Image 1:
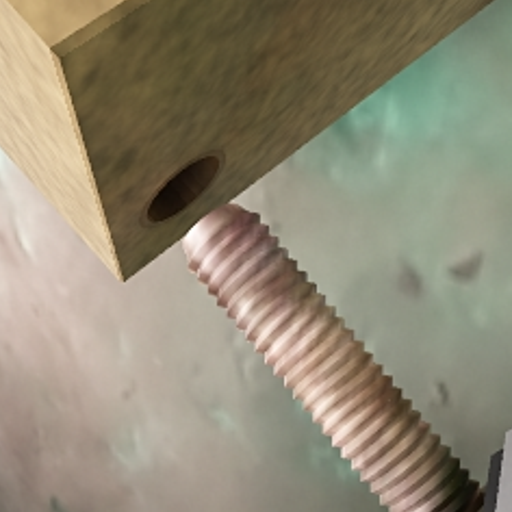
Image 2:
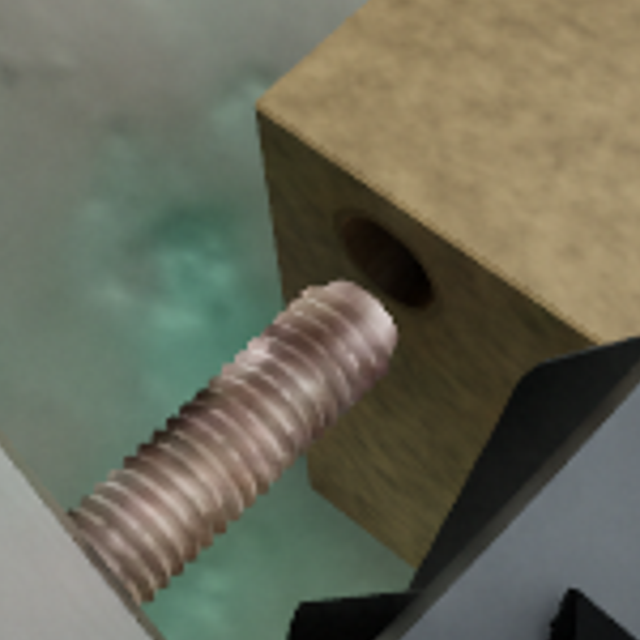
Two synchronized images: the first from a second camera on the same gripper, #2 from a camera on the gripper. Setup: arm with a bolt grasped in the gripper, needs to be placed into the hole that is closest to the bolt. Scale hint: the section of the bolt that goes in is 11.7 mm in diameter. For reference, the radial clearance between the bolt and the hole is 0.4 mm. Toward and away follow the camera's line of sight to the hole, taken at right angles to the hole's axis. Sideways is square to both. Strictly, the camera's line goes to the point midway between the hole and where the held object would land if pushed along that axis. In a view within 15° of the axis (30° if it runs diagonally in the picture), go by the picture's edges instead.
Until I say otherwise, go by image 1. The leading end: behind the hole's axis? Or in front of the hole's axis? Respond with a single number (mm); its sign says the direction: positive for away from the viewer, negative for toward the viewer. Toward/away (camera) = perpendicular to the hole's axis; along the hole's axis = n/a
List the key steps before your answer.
Image 1: leading end at (210, 226), hole at (183, 190)
Image 2: leading end at (363, 314), hole at (387, 263)
Let g be the gap along the axis, d the offset away from image 1's camera, and s the offset to the right in image 1
s ≈ -0.5 mm
In image 1 it looks 5.5 mm out along the axis: 0.95 g + 0.31 d = 5.5
In image 2 it looks 2.0 mm across the axis (down is positive): -0.76 d + 0.65 s = 2.0
Solving: g = 6.8 mm, d = -3.1 mm
=> -3.1
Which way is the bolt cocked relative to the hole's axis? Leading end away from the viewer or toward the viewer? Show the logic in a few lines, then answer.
If it were straight, the bolt would be seen about 75° from end-on
It's seen about 73° from end-on
Its tail end leans 75 - 73 = 2° toward the viewer, so its leading end points away from the viewer
=> away
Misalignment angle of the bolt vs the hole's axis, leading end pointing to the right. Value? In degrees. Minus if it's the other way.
2
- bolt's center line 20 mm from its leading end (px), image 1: (308, 344)
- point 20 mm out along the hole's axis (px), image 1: (283, 301)
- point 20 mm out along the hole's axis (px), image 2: (253, 392)
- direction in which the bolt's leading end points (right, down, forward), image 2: [0.70, -0.57, 0.43]
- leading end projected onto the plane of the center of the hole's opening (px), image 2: (408, 271)
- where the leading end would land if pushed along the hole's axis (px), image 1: (175, 186)
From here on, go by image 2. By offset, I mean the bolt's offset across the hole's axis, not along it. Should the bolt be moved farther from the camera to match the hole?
Yes
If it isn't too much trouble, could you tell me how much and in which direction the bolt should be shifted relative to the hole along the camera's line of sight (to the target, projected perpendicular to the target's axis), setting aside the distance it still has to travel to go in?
2.4 mm away from the camera
